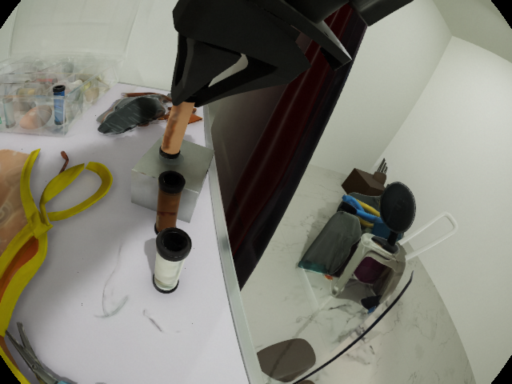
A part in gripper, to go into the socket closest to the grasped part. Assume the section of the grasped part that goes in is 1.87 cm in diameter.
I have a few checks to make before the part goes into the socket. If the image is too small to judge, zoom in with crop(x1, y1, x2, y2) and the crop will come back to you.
crop(130, 100, 230, 200)
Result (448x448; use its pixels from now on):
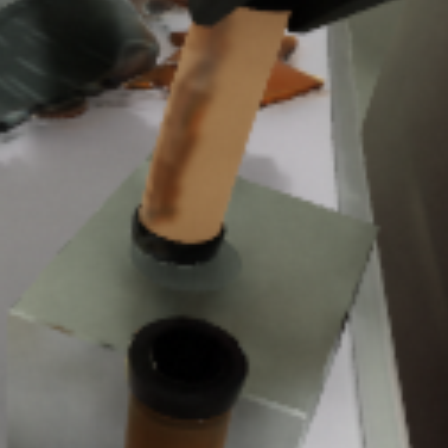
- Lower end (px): (175, 240)
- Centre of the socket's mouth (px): (186, 256)
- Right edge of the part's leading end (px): (221, 249)
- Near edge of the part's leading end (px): (169, 266)
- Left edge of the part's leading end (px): (129, 231)
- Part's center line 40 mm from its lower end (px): (222, 48)
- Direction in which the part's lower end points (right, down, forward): [-0.40, 0.74, 0.54]
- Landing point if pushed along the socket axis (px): (171, 260)
